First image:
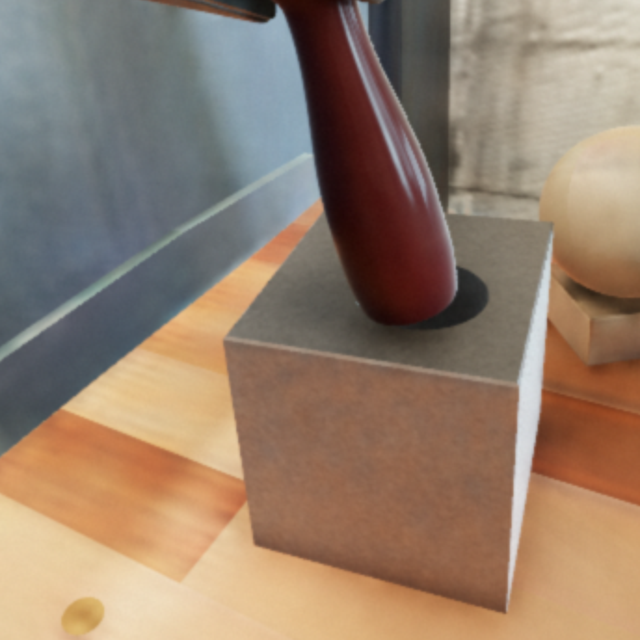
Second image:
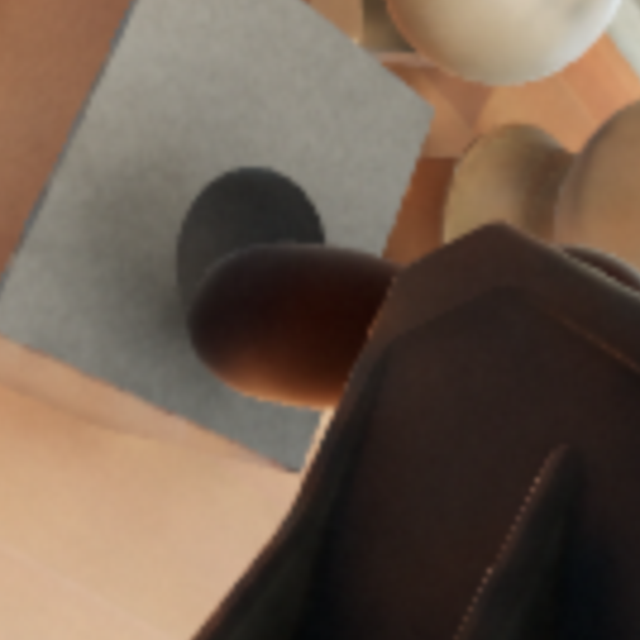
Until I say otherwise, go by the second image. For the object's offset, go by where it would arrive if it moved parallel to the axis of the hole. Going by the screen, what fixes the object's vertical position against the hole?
Bring it higher
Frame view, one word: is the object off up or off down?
down
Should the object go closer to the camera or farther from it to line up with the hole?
Farther
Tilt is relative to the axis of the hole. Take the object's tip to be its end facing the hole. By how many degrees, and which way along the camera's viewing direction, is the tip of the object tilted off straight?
13° away from the camera
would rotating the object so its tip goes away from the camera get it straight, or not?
no
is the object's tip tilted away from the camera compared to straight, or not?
yes
